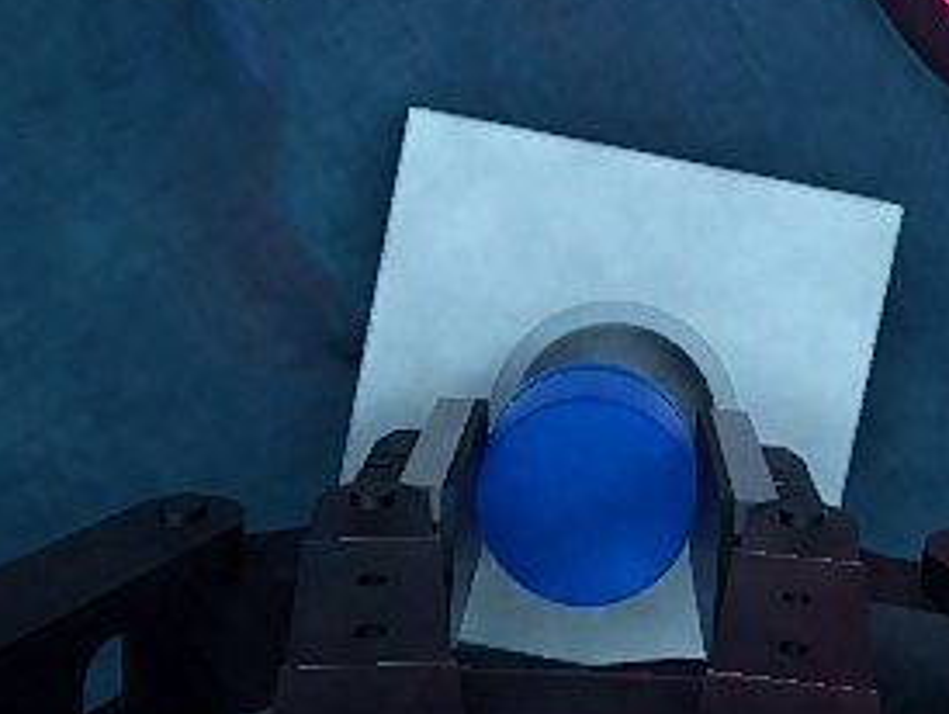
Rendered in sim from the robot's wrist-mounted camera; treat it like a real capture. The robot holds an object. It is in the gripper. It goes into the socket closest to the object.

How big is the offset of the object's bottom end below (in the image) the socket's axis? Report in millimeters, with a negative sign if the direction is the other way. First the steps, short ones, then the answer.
Leading end at (590, 461), socket at (613, 425)
Gap along the axis ≈ 20.5 mm
Pushed straight in, it lands at (593, 426)
Its miss has a component of 0.6 px toward the bottom of the picture
Scale that way ≈ 6.23 px/mm
Offset = 0.6 / 6.23 = 0.1 mm
=> 0.1

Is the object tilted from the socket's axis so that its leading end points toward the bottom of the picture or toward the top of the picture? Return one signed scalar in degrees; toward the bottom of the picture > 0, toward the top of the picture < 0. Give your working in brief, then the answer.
Leading end at (590, 461)
10 mm back along its center line: (589, 487)
If it were straight, that would be at (588, 481)
The difference has a component of 5.9 px toward the bottom of the picture
At about 7.27 px/mm, that's 5.9 / 7.27 = 0.8 mm
Its rear end leans asin(0.8 / 10) = 5° that way, so its leading end points toward the top of the picture
=> -5

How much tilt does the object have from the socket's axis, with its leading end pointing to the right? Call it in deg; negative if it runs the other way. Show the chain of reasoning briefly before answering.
Leading end at (590, 461)
10 mm back along its center line: (589, 487)
If it were straight, that would be at (588, 481)
The difference has a component of 0.6 px to the right
At about 7.4 px/mm, that's 0.6 / 7.4 = 0.1 mm
Its rear end leans asin(0.1 / 10) = 1° that way, so its leading end points to the left
=> -1
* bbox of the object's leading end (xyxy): [486, 359, 695, 560]
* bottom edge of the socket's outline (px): (613, 528)
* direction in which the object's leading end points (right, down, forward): [-0.03, -0.15, 0.99]
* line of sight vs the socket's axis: 14 degrees
